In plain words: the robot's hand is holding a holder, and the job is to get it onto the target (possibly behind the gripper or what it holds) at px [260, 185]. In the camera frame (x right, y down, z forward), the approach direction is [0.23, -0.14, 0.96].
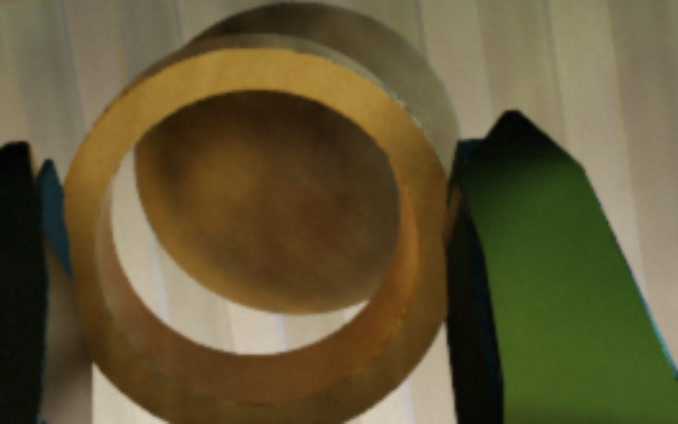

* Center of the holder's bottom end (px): [255, 215]
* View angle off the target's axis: 17°

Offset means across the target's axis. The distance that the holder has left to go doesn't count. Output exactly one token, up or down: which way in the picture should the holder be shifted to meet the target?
up

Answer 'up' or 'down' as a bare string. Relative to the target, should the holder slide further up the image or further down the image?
up
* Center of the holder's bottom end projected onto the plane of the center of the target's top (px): [264, 206]
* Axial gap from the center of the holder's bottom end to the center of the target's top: 5 mm
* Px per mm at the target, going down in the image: 8.5
